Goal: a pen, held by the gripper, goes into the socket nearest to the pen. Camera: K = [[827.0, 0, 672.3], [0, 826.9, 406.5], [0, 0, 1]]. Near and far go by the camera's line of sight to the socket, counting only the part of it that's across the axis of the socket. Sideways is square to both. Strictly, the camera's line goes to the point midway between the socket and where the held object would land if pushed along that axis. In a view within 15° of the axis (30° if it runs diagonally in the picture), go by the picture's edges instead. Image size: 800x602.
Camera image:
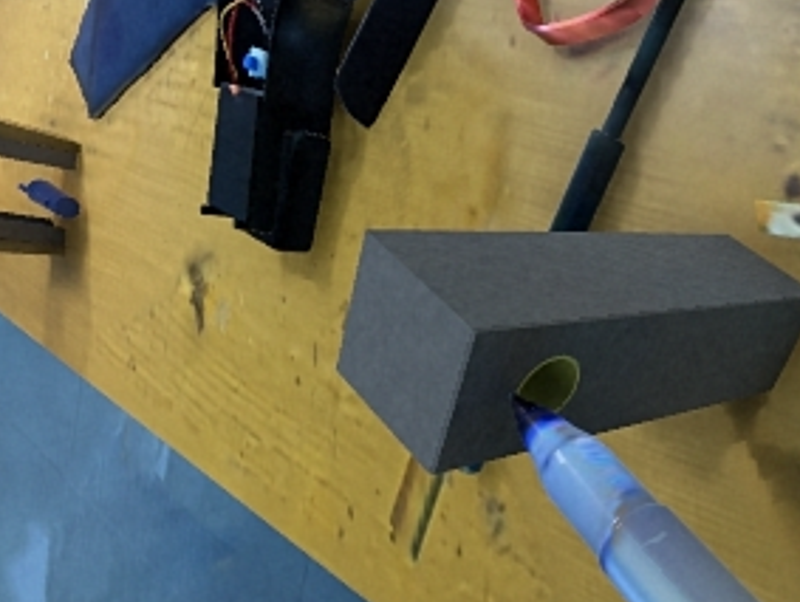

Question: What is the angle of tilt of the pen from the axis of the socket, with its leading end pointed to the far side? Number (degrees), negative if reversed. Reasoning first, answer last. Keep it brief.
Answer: If it were straight, the pen would be seen about 54° from end-on
It's seen about 48° from end-on
Its back end leans 54 - 48 = 6° to the near side, so its leading end points to the far side
Final answer: 6

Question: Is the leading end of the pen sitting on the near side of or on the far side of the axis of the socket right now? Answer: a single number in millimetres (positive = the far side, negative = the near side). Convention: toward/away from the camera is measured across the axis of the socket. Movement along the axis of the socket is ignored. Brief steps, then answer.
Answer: Leading end at (511, 394), socket at (547, 390)
Gap along the axis ≈ 0.1 mm
Pushed straight in, it lands at (510, 393)
Its miss has a component of 23.9 px to the near side
Scale that way ≈ 4.4 px/mm
Offset = 23.9 / 4.4 = 5.4 mm
Final answer: -5.4

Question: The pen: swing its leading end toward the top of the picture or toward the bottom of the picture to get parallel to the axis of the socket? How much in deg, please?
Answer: 4° down
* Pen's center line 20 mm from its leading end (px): (595, 491)
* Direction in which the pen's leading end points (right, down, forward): [-0.60, -0.57, 0.56]
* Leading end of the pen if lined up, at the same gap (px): (547, 390)
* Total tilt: 8°
